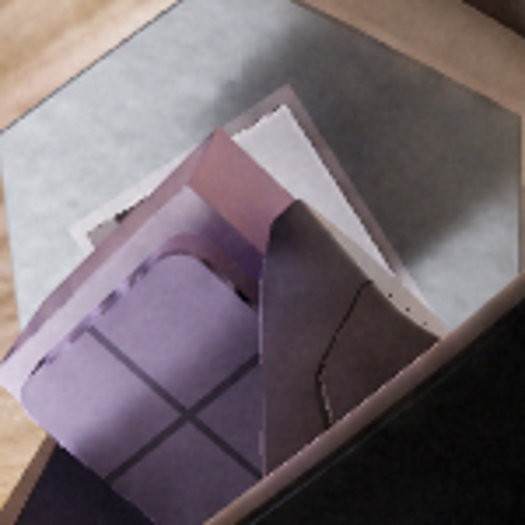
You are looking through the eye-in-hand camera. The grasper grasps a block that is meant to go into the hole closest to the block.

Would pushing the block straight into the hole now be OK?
No. Tilt the block's rear end 8 degrees to the left and 8 degrees toward the top of the picture, pivoting on its leading end. Roll it 11 degrees clockwise, as seen from its rear end. Move the block 1.2 mm to the left and 1.4 mm toward the bottom of the picture. Then guide it straight in.
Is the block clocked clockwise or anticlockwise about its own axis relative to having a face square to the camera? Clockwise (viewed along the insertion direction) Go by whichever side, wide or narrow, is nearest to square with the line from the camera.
Clockwise
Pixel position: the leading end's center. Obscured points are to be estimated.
(225, 306)
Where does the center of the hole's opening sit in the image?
(249, 280)
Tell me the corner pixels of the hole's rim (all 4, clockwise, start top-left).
(84, 233), (284, 103), (426, 327), (217, 436)
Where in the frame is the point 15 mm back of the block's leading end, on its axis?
(204, 370)
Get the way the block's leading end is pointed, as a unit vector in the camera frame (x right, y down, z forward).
[0.14, -0.30, 0.94]
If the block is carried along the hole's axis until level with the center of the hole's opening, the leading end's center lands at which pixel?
(258, 271)
